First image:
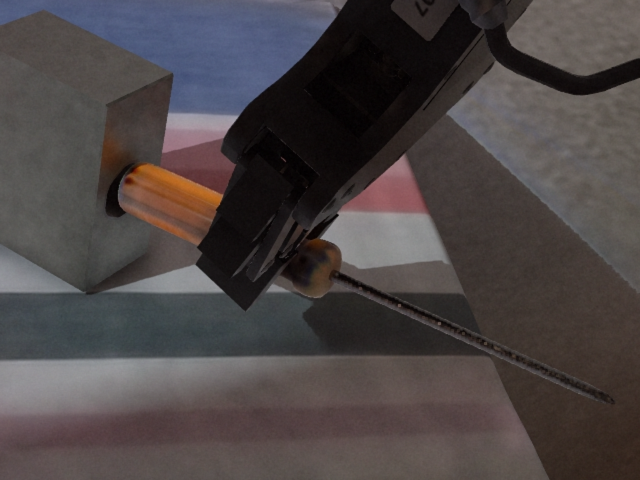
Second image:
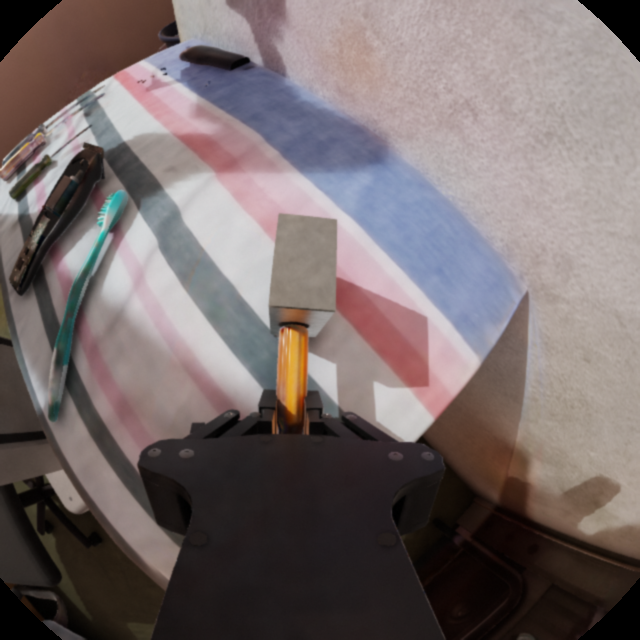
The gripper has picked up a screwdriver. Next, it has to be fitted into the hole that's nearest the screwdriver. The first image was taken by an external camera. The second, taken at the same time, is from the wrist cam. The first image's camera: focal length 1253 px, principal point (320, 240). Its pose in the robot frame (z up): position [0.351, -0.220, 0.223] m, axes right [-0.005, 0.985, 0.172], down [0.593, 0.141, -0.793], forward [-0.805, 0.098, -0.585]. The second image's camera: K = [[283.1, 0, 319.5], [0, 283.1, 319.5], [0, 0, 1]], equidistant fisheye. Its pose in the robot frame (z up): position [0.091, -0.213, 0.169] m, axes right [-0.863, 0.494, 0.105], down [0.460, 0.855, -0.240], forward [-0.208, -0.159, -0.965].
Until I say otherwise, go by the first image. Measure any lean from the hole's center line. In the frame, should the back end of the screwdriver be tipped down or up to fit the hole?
down

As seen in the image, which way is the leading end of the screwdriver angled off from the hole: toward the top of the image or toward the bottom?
bottom

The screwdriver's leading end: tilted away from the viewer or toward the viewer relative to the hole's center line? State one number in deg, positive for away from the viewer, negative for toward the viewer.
+2

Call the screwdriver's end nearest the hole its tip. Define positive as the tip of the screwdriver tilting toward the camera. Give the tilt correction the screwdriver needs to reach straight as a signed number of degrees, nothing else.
2
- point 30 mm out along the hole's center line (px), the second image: (290, 384)
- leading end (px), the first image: (128, 183)
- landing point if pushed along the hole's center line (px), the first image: (126, 181)
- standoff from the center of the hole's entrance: 1 mm
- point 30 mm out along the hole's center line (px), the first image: (215, 239)
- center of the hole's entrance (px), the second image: (293, 325)
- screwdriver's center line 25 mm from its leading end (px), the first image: (205, 217)
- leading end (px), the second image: (294, 326)
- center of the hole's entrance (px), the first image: (125, 190)
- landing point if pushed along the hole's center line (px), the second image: (294, 324)
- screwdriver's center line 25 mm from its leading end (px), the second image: (292, 376)

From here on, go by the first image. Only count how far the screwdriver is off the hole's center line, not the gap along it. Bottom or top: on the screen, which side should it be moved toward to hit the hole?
bottom

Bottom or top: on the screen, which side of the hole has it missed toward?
top

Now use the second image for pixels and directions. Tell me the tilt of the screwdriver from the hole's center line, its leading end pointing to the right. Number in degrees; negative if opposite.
-1
